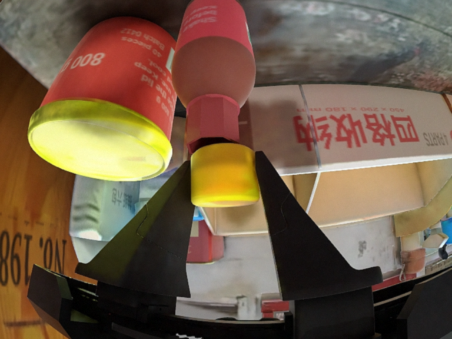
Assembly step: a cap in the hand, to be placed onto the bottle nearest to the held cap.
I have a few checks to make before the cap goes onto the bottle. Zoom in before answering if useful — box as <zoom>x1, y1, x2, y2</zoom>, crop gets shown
<zoom>110, 80, 260, 230</zoom>
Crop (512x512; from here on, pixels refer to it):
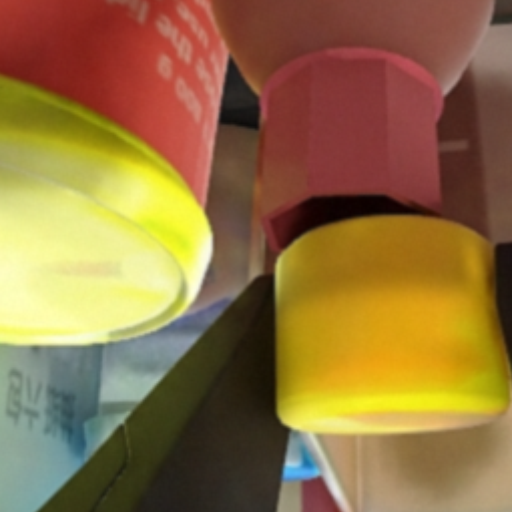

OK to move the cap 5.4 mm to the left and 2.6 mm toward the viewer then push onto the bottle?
Not yet. Tilt the cap's tail end 3° toward the viewer, pivoting on its leading end. Then make that move, and push it straight on.
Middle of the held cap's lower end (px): (386, 253)
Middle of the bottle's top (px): (351, 232)
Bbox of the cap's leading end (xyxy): [280, 210, 492, 286]
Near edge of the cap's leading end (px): (389, 210)
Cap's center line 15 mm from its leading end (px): (391, 348)
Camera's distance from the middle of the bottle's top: 10.6 cm
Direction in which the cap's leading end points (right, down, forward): [-0.05, -0.96, 0.28]
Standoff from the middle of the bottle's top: 2.4 mm
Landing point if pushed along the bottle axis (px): (386, 239)
